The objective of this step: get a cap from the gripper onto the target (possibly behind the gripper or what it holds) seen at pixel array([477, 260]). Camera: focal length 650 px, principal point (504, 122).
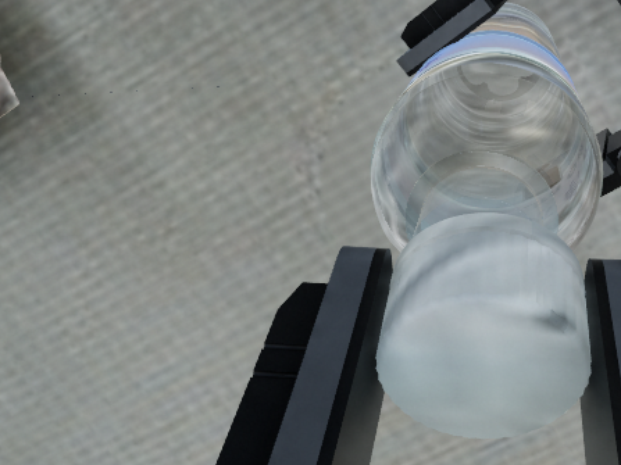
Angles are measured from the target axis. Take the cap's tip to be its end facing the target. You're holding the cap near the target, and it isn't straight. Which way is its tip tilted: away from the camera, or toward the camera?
toward
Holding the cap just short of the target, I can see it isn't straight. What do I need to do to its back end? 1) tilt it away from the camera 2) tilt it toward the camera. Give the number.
2
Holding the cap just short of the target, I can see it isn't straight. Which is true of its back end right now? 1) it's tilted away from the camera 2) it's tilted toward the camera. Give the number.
1
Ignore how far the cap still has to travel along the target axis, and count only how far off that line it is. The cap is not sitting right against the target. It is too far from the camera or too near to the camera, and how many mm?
Too near to the camera, by 3 mm.
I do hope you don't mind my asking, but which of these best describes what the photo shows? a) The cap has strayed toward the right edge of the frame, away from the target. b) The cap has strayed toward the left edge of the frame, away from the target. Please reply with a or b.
a
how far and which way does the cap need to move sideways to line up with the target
2 mm left
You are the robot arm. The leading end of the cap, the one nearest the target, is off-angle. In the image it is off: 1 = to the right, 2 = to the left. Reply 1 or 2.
2
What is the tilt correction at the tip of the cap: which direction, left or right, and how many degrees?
Right, 2°
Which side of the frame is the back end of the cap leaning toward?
Right
